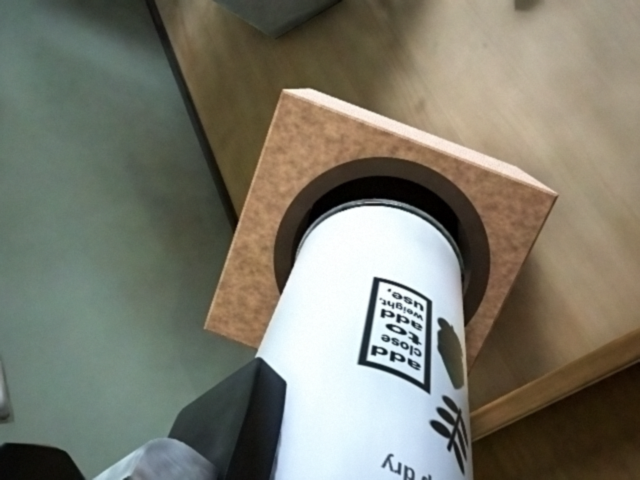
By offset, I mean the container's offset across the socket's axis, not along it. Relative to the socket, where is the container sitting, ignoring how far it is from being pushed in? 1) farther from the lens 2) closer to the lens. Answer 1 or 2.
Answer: 1
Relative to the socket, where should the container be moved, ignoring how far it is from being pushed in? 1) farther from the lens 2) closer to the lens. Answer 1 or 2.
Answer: 2
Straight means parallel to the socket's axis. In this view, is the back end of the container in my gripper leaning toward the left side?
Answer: Yes
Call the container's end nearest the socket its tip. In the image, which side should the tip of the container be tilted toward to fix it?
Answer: Left
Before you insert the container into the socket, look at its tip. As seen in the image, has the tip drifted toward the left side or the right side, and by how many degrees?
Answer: The right side, 2.9 degrees
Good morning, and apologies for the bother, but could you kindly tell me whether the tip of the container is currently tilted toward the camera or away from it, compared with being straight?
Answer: Toward
